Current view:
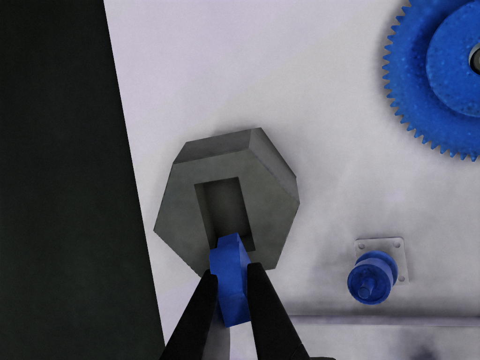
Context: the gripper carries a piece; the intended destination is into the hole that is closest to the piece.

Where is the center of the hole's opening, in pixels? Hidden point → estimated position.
[225, 217]
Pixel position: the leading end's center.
[238, 258]
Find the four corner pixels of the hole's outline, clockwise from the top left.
[193, 184], [238, 175], [255, 250], [212, 258]
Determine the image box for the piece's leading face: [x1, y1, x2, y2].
[218, 231, 258, 284]
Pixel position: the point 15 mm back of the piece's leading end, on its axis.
[236, 285]
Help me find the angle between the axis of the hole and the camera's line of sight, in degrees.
22.3
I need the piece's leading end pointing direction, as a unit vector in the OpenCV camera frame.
[0.04, -0.40, 0.92]
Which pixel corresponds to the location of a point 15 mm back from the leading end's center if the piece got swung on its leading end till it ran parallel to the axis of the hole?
[235, 281]
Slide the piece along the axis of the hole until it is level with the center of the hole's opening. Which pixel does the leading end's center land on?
[240, 247]
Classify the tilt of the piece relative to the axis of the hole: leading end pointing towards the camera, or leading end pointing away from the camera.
Towards
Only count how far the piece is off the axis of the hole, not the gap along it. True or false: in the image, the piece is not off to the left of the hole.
True
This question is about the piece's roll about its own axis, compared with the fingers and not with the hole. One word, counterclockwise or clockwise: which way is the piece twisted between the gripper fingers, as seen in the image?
counterclockwise
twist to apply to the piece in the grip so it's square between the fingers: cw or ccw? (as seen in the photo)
cw
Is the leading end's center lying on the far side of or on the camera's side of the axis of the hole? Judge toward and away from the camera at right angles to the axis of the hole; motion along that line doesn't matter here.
Far side
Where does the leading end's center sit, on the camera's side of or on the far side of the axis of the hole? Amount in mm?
10 mm to the far side
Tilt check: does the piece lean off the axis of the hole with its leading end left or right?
Left
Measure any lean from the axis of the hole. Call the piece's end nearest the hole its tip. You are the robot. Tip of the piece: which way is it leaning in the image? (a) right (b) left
b
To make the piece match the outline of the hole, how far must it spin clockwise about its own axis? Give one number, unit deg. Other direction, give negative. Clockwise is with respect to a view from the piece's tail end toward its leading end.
8.8
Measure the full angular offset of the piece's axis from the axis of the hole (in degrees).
5.8
